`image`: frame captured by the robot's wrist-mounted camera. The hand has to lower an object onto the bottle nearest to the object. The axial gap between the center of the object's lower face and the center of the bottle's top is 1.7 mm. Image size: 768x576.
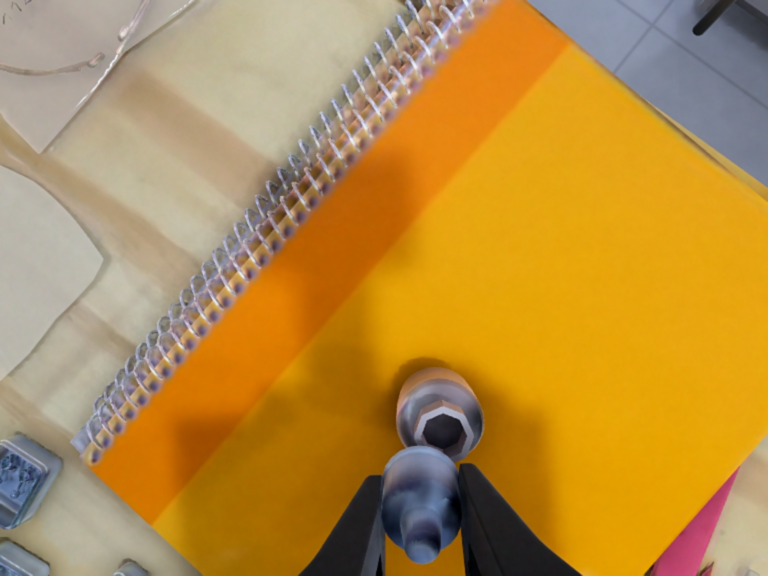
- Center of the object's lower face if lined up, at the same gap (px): (444, 438)
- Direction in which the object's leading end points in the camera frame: [0.06, -0.16, 0.99]
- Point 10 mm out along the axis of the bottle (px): (446, 449)
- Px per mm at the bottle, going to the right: 4.7
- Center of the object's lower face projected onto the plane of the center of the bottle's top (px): (421, 479)
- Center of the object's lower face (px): (421, 482)

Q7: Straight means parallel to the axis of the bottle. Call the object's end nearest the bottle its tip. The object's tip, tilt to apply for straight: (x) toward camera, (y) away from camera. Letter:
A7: y

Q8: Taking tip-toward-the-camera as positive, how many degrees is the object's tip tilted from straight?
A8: 11 degrees

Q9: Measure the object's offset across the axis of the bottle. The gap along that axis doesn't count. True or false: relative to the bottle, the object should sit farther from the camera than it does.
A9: False
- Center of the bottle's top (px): (443, 436)
